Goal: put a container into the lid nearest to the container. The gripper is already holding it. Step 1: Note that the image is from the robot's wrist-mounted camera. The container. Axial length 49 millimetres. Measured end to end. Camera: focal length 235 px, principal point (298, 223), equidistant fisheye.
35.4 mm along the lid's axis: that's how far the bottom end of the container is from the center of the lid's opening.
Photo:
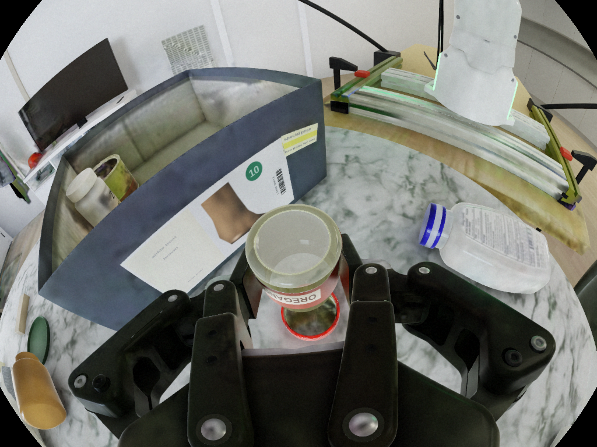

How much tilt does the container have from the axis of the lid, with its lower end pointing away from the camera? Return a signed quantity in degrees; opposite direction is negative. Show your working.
If it were straight, the container would be seen about 23° from end-on
It's seen about 23° from end-on
Its upper end leans 23 - 23 = 0°
So: 0
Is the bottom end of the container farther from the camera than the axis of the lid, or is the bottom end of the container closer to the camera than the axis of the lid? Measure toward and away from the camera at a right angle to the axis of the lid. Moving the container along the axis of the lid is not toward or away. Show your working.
Lower end at (301, 281), lid at (310, 309)
Gap along the axis ≈ 35.4 mm
Pushed straight in, it lands at (306, 298)
Its miss has a component of 11.5 px farther from the camera
Scale that way ≈ 1.26 px/mm
Offset = 11.5 / 1.26 = 9.1 mm
So: Farther
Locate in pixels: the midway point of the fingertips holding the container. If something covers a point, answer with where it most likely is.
(297, 254)
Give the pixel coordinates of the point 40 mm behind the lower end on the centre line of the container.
(293, 248)
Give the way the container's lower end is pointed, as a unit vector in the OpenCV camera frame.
[0.10, 0.59, 0.80]
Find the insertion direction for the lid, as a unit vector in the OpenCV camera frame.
[0.13, 0.59, 0.80]
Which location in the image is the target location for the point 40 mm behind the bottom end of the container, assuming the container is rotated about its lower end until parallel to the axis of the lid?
(291, 248)
